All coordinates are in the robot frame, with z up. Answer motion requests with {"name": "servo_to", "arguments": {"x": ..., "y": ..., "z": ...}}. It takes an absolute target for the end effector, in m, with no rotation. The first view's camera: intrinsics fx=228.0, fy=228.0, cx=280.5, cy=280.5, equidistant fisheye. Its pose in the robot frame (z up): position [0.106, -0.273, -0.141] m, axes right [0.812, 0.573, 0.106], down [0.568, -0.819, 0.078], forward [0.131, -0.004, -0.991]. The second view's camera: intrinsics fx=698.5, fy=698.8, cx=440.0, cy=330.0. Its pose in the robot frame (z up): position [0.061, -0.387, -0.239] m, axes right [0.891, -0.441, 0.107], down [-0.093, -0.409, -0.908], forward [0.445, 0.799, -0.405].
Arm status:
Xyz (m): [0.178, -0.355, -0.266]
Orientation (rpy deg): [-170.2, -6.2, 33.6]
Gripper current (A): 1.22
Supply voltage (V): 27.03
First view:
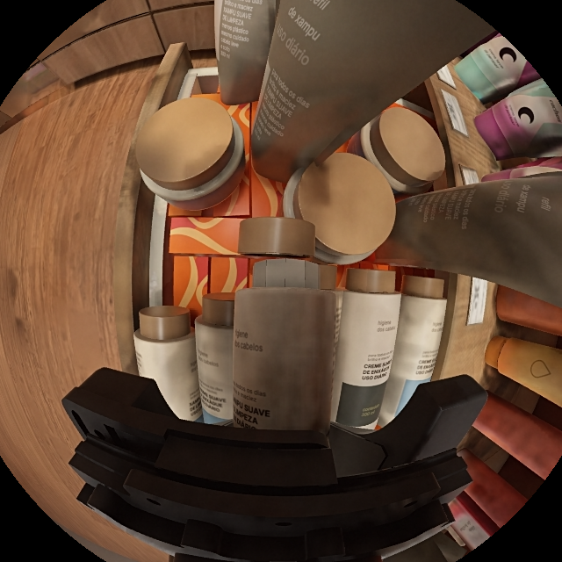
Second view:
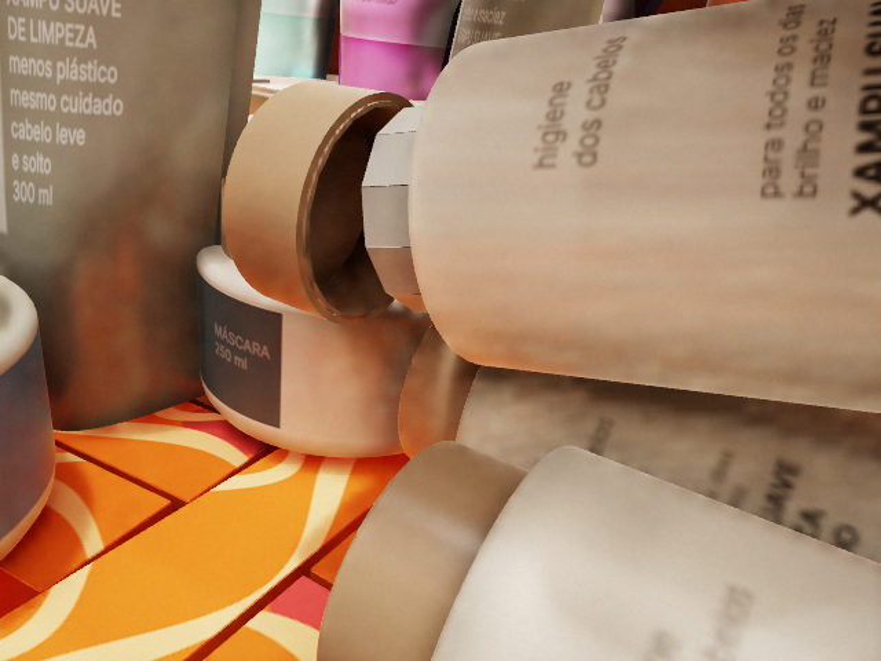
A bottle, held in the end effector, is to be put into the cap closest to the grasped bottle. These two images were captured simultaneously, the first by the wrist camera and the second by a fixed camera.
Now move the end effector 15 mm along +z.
{"name": "servo_to", "arguments": {"x": 0.178, "y": -0.355, "z": -0.251}}
